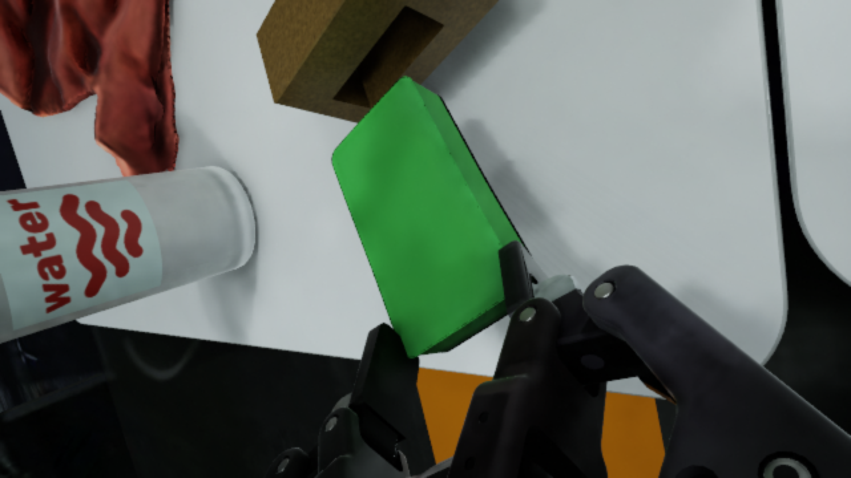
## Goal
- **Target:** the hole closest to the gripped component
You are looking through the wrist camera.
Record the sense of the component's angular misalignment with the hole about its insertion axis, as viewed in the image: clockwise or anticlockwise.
clockwise

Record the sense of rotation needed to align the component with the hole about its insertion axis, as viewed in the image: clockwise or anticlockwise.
anticlockwise

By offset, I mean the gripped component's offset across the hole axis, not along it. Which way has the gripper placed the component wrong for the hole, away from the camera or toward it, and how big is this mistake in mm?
Away from the camera, 13 mm.

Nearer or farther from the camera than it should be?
farther

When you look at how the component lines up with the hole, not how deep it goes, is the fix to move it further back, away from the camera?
No

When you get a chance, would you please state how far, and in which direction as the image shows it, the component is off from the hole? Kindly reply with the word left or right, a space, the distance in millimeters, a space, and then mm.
left 11 mm

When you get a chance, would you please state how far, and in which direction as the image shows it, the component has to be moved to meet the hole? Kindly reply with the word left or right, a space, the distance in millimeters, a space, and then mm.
right 11 mm

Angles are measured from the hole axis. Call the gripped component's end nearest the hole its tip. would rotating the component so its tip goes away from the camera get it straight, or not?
no

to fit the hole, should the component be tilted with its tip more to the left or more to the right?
right

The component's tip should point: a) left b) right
b
